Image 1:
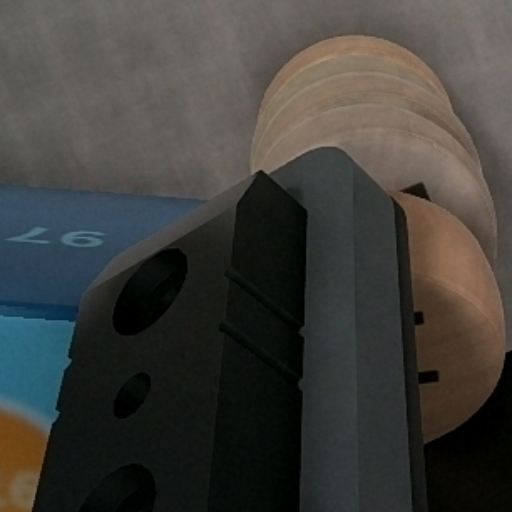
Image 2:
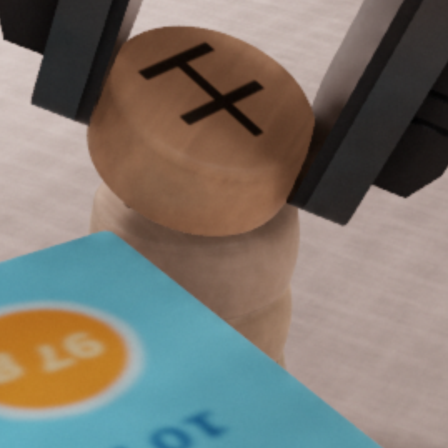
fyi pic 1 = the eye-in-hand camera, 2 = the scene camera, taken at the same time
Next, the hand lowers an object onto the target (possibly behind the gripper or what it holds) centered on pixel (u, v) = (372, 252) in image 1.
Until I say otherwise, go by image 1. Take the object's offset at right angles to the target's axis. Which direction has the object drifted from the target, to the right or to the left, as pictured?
It has drifted to the left.

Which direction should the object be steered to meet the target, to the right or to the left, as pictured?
It should be steered to the right.

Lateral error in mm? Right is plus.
-2.3 mm

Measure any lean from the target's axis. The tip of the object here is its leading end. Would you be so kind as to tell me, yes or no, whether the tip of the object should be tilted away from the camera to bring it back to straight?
Yes

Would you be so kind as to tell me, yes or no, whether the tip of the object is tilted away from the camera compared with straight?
No
